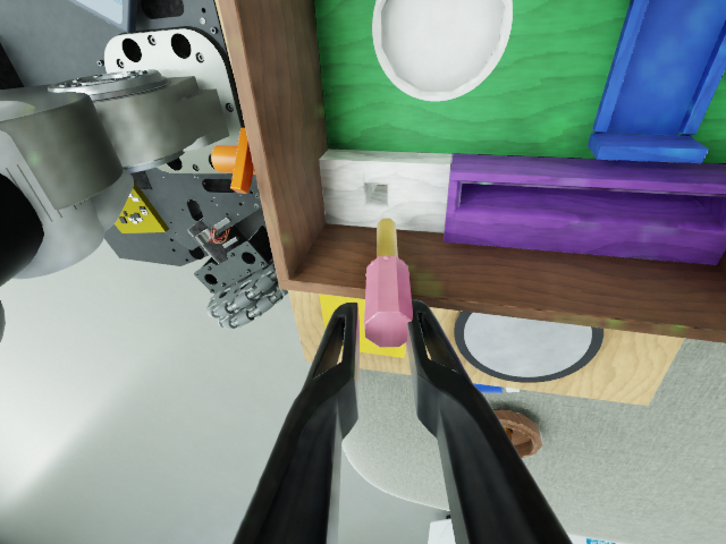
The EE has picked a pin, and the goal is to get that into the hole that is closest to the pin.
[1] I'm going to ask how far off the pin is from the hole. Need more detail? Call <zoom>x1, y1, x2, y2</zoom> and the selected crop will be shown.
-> <zoom>300, 130, 440, 270</zoom>
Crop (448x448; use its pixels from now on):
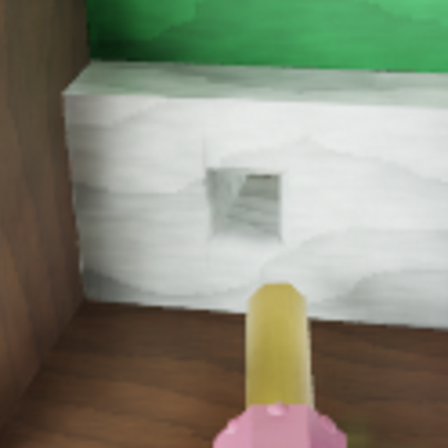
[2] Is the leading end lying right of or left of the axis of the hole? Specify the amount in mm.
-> right, 6.5 mm
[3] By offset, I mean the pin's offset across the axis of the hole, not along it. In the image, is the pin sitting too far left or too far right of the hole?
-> Right
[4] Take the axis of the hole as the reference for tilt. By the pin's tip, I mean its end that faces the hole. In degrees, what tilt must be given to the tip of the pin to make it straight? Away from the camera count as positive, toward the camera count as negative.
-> -5.0°
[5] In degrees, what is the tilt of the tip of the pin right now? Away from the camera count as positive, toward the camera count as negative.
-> +5.0°
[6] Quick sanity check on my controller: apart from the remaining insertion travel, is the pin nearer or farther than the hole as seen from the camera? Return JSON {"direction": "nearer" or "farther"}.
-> {"direction": "farther"}
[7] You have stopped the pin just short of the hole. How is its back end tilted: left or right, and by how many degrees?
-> Right, 10.2°
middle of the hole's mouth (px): [247, 208]
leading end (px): [276, 295]
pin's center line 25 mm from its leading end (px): [279, 429]
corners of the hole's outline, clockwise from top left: [208, 170], [284, 174], [284, 246], [211, 241]
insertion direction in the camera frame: [0.23, -0.58, 0.78]
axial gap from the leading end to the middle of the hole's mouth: 8.7 mm
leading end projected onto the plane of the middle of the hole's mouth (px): [291, 257]
